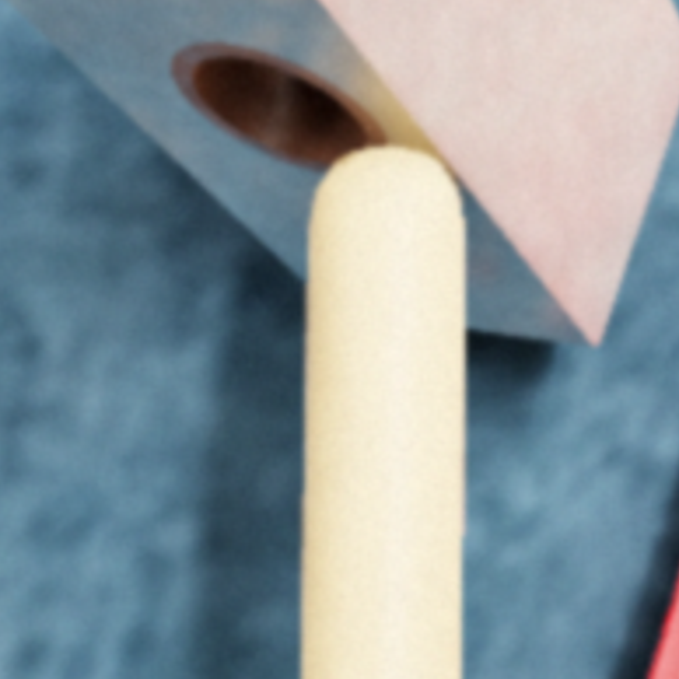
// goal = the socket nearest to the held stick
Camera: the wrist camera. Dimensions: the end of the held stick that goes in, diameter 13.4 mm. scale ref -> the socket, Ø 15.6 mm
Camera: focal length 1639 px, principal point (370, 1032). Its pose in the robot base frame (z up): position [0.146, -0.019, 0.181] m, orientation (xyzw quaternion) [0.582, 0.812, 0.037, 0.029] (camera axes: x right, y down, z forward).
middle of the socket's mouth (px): (280, 112)
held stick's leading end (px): (387, 156)
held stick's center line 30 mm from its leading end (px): (383, 525)
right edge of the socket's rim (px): (368, 150)
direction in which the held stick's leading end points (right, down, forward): [0.01, -0.99, -0.11]
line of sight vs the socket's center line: 68.5°
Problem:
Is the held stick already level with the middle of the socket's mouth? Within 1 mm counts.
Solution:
yes
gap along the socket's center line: 0.8 mm
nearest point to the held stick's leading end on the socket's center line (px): (277, 122)
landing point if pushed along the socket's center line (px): (391, 146)
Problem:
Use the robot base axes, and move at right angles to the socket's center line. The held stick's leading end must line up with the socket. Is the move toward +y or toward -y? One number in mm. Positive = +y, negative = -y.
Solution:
-9.8
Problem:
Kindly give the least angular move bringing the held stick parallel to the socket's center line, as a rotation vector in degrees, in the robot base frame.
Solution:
[0, -1, -18]
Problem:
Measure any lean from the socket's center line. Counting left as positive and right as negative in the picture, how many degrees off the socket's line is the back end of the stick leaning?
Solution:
-18.0°
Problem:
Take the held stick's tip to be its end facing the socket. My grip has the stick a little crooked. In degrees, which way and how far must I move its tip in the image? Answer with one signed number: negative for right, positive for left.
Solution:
-18.0°
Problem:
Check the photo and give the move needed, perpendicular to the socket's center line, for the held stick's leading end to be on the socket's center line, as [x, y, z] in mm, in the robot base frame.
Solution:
[0.0, -9.8, -0.9]
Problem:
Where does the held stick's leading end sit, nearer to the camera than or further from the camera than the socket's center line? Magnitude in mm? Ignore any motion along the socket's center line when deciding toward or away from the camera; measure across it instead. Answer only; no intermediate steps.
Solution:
nearer, 2.5 mm
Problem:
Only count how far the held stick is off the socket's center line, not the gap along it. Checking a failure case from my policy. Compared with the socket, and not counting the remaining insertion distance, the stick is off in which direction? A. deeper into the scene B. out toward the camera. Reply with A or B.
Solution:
B
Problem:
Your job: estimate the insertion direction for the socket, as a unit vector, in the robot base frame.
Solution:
[-1.00, 0.00, 0.00]
